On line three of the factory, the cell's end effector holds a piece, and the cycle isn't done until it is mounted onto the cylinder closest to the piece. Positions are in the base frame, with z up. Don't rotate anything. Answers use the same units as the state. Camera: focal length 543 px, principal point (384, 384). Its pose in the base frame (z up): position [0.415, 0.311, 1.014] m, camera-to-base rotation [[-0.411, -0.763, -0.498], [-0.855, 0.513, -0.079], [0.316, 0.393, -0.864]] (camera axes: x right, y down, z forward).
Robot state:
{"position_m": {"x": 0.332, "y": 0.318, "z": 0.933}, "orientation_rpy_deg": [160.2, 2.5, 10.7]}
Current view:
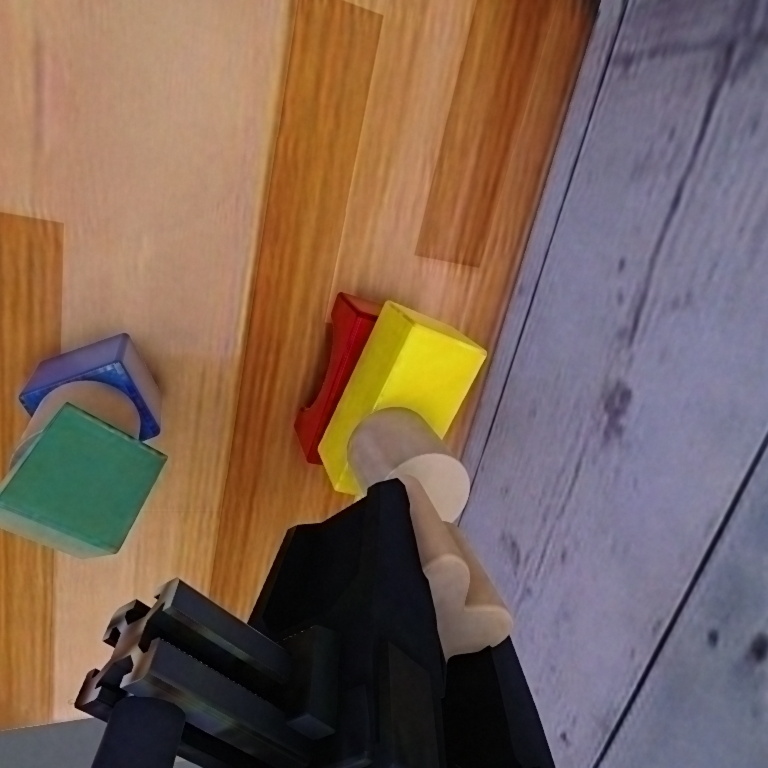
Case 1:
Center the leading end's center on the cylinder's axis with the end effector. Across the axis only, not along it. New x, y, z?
{"x": 0.313, "y": 0.306, "z": 0.933}
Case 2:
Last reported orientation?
[160.2, 2.5, 10.7]
